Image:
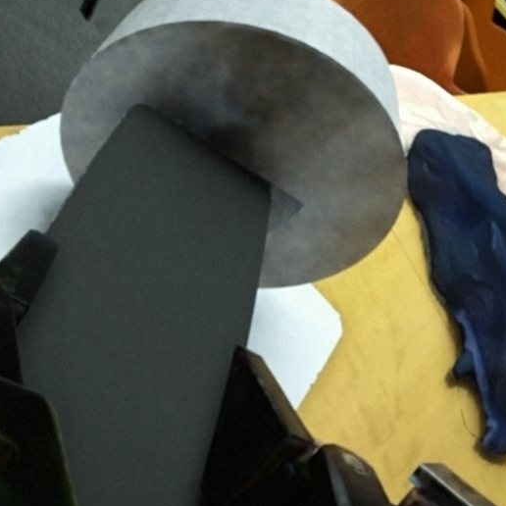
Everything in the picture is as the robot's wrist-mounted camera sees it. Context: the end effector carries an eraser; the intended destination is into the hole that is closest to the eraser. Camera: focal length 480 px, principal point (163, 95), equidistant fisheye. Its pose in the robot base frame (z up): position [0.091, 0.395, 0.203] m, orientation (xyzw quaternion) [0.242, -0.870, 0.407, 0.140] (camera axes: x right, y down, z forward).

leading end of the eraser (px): (186, 167)
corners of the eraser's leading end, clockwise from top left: (144, 99), (268, 181), (221, 225), (108, 152)
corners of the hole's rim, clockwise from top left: (176, 122), (307, 205), (260, 241), (140, 168)
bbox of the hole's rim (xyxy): [140, 122, 307, 241]
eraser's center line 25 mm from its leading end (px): (165, 219)
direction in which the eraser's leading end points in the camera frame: [0.27, -0.47, 0.84]
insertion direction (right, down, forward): [0.31, -0.55, 0.77]
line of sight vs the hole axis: 47 deg
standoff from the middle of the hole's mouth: 9.2 mm
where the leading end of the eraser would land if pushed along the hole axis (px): (193, 149)

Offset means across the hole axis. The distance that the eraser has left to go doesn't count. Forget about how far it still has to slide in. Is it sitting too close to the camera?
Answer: Yes

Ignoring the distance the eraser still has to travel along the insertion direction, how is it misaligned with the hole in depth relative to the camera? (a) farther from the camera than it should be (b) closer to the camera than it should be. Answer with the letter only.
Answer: b

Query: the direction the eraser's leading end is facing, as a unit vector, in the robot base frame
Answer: [-0.01, -0.99, -0.12]

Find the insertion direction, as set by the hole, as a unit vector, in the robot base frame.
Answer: [0.00, -1.00, 0.00]

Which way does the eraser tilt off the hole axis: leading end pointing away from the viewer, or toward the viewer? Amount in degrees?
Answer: away, 7 deg

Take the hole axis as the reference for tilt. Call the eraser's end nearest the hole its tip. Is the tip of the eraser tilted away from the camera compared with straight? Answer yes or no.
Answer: yes

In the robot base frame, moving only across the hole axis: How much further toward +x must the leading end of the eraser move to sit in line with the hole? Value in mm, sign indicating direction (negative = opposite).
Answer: -16.9

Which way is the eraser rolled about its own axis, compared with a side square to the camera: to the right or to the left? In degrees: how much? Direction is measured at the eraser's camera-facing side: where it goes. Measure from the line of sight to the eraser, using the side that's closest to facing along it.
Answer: right, 15 deg

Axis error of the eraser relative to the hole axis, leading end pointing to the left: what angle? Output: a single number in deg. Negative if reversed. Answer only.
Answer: 1

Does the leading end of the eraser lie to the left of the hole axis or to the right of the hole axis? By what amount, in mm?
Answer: left, 13.8 mm
